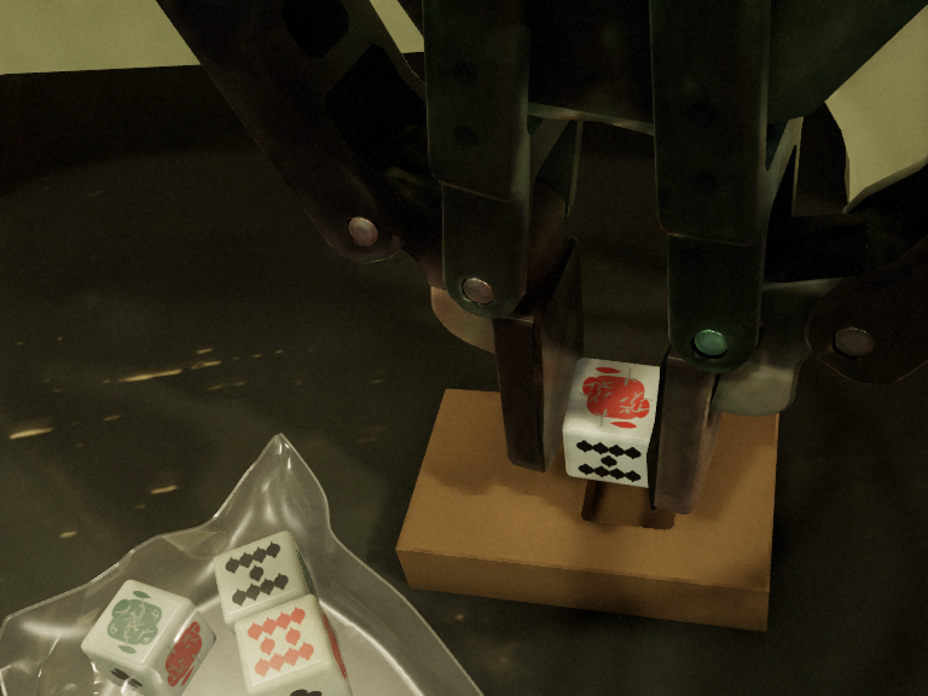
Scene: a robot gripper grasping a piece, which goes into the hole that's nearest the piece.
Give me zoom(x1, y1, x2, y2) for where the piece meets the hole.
zoom(430, 340, 710, 620)
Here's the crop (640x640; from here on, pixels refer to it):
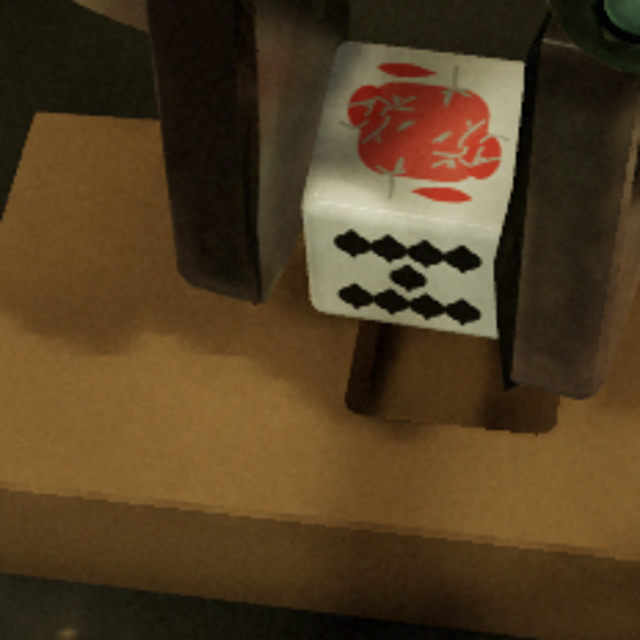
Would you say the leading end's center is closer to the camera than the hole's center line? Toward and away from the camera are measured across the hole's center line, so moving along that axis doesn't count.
yes
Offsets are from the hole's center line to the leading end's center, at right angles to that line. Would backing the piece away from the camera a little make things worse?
No
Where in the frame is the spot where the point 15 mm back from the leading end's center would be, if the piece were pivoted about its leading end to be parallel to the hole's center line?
(412, 122)
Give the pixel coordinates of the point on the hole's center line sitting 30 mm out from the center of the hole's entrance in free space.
(438, 103)
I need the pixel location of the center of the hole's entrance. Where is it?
(460, 337)
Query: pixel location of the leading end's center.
(426, 245)
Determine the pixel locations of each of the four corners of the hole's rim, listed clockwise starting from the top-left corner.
(373, 246), (576, 262), (554, 436), (341, 414)
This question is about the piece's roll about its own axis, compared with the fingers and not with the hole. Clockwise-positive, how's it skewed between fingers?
-10°
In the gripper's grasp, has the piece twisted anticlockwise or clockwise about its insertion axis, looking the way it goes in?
Anticlockwise
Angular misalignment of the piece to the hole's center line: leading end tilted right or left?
left
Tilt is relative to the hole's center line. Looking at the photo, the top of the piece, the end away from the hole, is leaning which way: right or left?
right
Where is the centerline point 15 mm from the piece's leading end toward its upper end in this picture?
(421, 136)
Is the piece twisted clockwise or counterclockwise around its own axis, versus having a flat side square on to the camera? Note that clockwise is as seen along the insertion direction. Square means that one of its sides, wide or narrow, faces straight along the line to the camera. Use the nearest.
clockwise
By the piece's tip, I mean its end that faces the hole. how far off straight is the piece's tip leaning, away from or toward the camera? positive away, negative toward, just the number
+5°
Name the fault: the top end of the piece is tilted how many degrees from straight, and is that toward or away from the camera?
5 degrees toward the camera
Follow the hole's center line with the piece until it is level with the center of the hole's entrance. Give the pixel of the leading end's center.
(437, 355)
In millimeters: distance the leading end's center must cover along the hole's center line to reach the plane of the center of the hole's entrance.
15.0 mm
